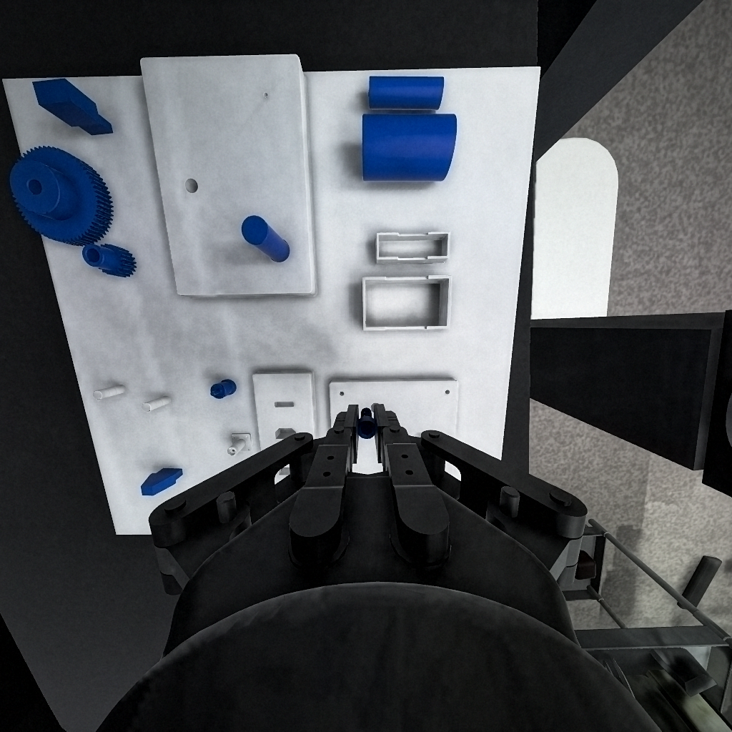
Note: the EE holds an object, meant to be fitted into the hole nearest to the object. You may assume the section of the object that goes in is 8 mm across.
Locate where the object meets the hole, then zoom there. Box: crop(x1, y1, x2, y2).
crop(310, 360, 410, 460)
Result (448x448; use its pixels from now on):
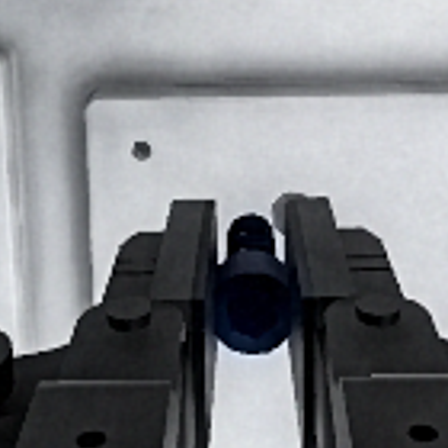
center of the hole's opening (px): (292, 214)
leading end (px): (250, 236)
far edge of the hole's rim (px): (294, 236)
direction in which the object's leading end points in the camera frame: [-0.01, -0.18, 0.98]
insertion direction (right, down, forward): [0.00, -0.18, 0.98]
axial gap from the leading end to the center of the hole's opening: 25.8 mm
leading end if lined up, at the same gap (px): (298, 270)
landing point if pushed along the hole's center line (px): (250, 184)
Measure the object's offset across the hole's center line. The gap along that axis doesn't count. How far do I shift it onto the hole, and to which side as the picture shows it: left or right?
7.8 mm to the right
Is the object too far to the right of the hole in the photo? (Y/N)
N
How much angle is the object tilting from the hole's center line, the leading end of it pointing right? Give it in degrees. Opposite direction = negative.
-1
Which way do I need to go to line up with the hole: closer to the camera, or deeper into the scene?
Deeper into the scene.
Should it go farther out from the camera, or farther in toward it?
Farther out from the camera, 6.4 mm.
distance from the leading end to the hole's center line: 10.1 mm
